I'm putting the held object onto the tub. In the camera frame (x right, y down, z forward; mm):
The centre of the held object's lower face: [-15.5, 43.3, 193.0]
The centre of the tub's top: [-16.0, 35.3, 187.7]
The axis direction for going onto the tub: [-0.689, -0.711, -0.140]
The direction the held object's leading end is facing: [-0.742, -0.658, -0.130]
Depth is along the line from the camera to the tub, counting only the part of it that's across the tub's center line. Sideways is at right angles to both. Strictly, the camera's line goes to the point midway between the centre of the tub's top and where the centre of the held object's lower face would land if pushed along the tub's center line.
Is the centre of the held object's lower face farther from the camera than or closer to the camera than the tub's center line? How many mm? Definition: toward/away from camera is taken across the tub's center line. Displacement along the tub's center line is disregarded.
5 mm farther
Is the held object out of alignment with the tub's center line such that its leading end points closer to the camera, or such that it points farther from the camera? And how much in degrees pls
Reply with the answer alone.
1° farther
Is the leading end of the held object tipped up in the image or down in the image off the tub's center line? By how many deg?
4° down
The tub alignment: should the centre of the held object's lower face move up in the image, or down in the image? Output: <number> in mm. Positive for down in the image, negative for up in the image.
-4
